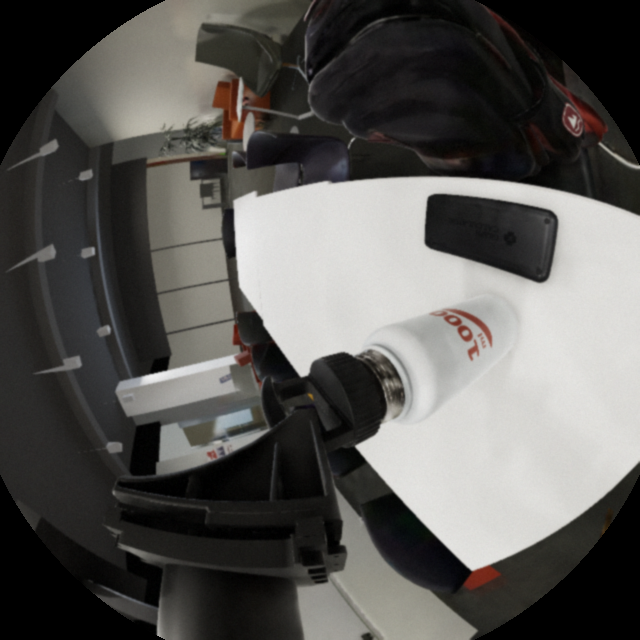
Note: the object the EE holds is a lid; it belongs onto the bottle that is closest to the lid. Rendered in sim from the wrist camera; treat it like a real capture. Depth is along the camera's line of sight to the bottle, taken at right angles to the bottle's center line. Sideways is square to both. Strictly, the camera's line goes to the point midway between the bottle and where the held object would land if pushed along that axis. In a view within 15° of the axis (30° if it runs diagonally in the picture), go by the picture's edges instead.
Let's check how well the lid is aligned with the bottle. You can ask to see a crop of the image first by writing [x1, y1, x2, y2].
[230, 300, 410, 480]
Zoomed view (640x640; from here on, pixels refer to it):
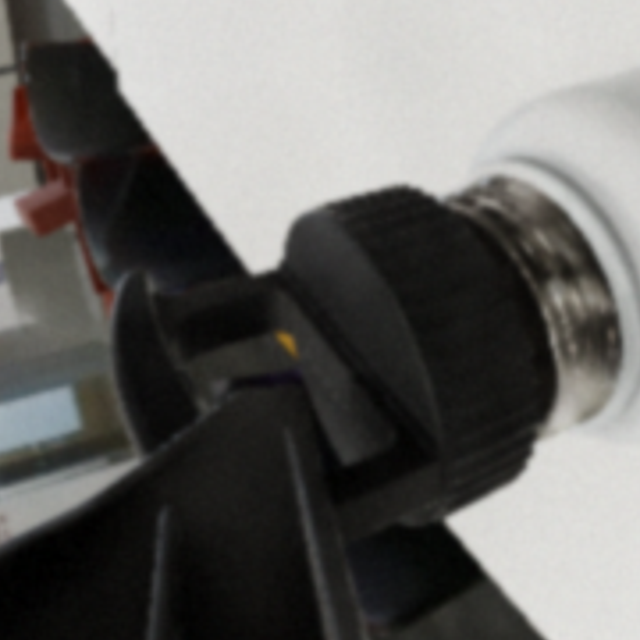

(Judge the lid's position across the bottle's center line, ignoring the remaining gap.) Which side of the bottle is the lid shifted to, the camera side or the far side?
The camera side, 4.7 mm.

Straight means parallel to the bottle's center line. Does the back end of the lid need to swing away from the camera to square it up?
No
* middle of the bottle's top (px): [471, 327]
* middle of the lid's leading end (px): [440, 339]
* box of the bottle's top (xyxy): [399, 203, 559, 445]
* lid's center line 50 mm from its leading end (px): [217, 419]
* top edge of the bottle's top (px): [419, 208]
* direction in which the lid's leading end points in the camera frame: [0.90, -0.20, 0.39]
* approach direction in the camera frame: [0.88, -0.21, 0.43]
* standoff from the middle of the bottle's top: 10.7 mm
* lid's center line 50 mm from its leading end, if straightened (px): [221, 426]
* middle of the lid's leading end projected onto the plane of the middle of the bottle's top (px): [480, 321]
